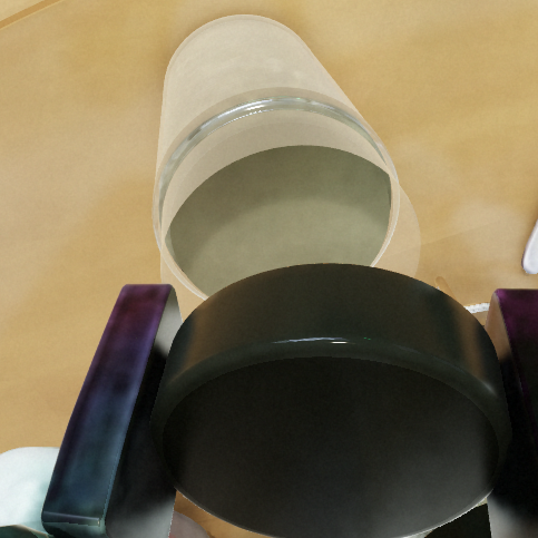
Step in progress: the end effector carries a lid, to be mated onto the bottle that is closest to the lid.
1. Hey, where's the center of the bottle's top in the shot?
[282, 227]

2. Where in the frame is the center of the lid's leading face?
[332, 394]

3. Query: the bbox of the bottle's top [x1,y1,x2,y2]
[170, 122, 388, 313]

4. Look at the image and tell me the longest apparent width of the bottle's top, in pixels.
221 px

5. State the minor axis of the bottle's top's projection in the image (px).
187 px

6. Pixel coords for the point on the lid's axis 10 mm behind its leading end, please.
[330, 455]

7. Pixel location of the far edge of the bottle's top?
[306, 309]

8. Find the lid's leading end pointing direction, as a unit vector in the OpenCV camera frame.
[0.07, -0.67, 0.74]

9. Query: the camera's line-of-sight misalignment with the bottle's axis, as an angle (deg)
32.2 degrees

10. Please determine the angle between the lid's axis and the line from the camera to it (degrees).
50.5 degrees

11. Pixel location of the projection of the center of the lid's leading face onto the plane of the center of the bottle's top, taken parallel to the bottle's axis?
[295, 267]

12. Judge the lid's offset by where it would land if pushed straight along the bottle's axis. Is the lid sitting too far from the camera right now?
Yes

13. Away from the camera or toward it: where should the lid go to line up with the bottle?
Toward it

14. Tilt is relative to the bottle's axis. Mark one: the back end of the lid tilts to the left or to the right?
left

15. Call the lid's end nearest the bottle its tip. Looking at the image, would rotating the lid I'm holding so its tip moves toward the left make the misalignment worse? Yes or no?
No
